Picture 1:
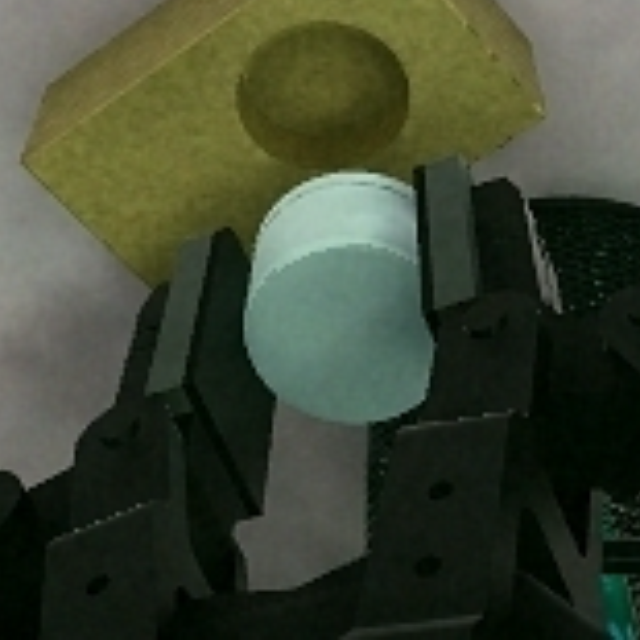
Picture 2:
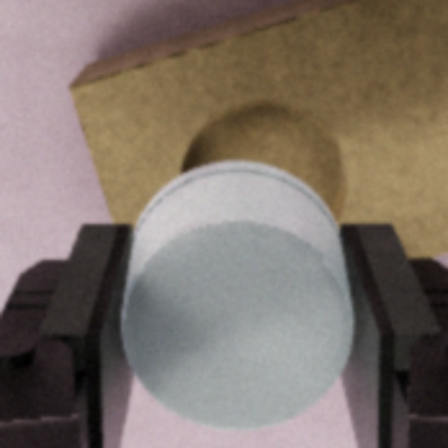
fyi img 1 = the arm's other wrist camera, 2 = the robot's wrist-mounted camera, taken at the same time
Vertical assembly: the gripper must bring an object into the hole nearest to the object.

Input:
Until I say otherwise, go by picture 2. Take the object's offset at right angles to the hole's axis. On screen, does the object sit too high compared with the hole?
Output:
Yes
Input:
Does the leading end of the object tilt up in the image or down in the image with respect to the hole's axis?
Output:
Up
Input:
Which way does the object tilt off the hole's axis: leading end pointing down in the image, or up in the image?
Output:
Up
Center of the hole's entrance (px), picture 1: [322, 98]
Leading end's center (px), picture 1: [355, 263]
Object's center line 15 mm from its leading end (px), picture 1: [351, 318]
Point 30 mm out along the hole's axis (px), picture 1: [320, 197]
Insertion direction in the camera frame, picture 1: [0.02, -0.45, 0.90]
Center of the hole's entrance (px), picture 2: [263, 183]
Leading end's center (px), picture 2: [236, 260]
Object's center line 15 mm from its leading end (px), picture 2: [237, 314]
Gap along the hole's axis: 47.3 mm
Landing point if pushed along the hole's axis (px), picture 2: [235, 175]
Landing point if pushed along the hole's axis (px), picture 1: [353, 96]
